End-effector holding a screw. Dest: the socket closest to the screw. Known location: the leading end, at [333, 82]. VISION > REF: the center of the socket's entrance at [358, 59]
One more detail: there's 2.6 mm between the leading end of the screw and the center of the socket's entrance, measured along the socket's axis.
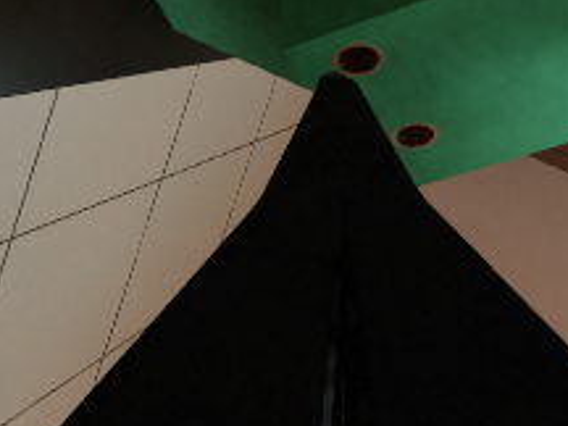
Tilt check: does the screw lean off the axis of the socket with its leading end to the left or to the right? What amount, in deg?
0°
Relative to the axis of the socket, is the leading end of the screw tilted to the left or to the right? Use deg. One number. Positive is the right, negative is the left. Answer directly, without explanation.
0
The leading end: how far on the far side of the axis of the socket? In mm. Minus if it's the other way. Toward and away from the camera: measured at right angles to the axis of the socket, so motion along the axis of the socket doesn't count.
1.9
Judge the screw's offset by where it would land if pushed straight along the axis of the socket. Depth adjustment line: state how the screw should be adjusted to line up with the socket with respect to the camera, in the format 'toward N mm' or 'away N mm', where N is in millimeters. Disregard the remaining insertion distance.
toward 1.9 mm
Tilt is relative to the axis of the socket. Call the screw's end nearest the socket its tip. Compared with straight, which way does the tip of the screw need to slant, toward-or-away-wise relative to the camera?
Toward the camera
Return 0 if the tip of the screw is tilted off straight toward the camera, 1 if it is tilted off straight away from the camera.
1
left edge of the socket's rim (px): [336, 61]
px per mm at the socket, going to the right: 6.6
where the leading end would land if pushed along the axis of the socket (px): [333, 69]
